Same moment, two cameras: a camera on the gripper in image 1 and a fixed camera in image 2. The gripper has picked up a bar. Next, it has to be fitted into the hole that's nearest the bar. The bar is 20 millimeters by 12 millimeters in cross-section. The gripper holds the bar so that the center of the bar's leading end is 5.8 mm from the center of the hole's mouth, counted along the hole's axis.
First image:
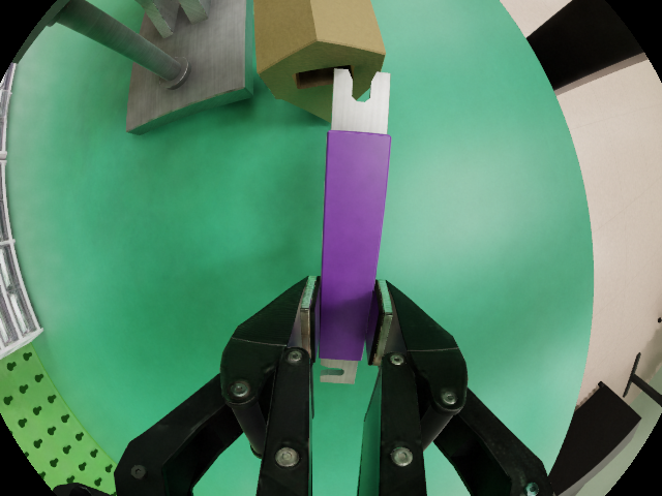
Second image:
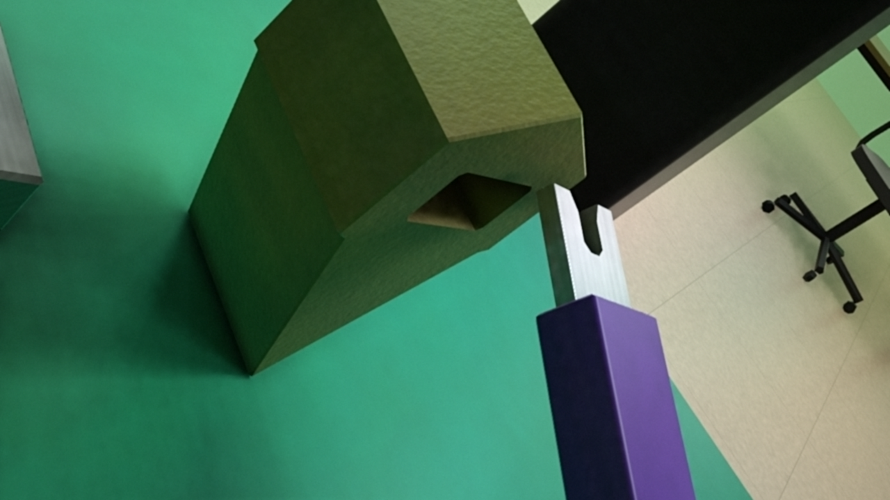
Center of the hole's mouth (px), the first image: (324, 77)
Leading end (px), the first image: (362, 71)
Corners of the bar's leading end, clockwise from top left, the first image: (333, 68), (390, 73), (388, 76), (334, 71)
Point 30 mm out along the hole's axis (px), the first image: (335, 151)
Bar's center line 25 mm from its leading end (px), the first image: (358, 144)
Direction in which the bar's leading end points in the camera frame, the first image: [0.05, -0.92, -0.39]
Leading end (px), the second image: (574, 200)
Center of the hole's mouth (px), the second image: (471, 203)
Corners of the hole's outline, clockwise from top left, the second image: (403, 220), (463, 171), (535, 187), (478, 231)
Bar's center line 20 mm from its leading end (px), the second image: (595, 308)
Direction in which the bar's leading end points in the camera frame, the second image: [-0.12, -0.91, 0.40]
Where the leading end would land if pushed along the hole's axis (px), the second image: (559, 173)
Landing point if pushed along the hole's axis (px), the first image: (359, 57)
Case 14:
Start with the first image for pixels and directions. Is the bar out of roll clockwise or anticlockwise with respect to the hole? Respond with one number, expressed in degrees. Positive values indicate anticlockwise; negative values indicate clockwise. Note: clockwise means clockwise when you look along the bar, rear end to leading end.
1
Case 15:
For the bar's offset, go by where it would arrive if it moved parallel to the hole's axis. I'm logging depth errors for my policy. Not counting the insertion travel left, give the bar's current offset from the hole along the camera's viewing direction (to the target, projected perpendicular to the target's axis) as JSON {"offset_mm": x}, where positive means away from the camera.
{"offset_mm": -10.7}
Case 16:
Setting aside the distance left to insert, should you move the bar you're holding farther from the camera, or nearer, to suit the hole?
Farther
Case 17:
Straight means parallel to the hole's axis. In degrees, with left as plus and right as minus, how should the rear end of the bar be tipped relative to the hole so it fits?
-12°
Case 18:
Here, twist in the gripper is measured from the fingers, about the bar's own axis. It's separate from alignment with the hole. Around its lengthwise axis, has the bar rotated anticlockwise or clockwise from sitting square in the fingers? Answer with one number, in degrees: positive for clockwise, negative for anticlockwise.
0
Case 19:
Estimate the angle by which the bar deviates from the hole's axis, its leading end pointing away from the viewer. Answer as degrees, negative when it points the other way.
-12
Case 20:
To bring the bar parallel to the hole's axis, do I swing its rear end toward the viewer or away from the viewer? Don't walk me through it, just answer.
Toward
